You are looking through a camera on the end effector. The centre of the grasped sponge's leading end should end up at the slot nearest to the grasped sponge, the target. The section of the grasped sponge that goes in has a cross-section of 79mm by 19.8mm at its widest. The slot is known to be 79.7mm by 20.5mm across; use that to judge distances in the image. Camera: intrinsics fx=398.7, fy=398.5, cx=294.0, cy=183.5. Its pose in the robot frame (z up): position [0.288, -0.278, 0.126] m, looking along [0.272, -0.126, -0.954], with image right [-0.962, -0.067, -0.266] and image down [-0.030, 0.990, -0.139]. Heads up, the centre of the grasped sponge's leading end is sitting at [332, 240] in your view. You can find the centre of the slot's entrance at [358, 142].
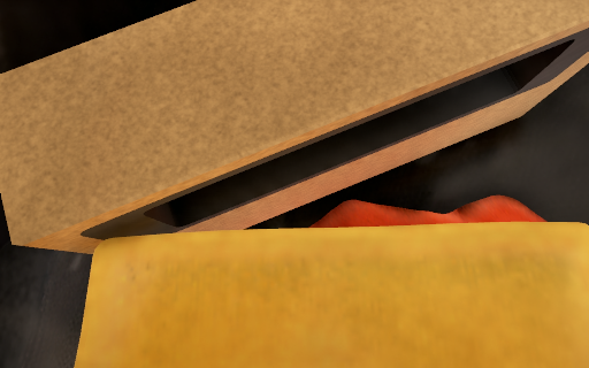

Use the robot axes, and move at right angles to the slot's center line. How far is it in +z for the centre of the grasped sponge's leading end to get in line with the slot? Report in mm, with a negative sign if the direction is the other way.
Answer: -4

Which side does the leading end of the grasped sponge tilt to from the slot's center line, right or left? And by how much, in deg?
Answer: right, 19.0 deg

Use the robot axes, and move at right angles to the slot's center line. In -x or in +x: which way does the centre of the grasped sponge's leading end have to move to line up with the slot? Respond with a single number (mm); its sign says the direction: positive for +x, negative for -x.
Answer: -10

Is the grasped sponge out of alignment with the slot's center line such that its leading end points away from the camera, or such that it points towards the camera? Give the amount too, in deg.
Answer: away, 14.2 deg

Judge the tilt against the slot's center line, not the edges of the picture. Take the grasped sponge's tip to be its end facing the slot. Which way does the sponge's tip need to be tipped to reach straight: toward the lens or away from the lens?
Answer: Toward the lens, by 14.2°.

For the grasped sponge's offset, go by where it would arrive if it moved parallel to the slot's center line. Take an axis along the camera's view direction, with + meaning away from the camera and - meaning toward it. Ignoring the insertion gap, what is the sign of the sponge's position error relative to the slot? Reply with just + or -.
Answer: -

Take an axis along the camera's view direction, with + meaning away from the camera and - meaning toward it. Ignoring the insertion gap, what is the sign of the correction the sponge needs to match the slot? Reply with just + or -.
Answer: +

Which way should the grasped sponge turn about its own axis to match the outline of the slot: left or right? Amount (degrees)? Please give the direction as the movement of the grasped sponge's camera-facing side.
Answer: right, 1.3 deg

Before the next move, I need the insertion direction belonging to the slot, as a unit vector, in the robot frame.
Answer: [0.45, -0.89, 0.00]

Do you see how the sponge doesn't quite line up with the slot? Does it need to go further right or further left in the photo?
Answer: It needs to go further right.
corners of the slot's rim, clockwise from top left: [137, 212], [580, 36], [519, 91], [179, 228]
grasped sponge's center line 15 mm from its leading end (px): [336, 329]
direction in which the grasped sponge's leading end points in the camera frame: [0.00, -0.92, 0.40]
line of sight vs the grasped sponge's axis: 74.4 deg
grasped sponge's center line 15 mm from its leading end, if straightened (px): [368, 322]
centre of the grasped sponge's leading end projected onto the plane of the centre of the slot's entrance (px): [300, 164]
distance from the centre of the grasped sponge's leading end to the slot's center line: 12 mm
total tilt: 23.6 deg
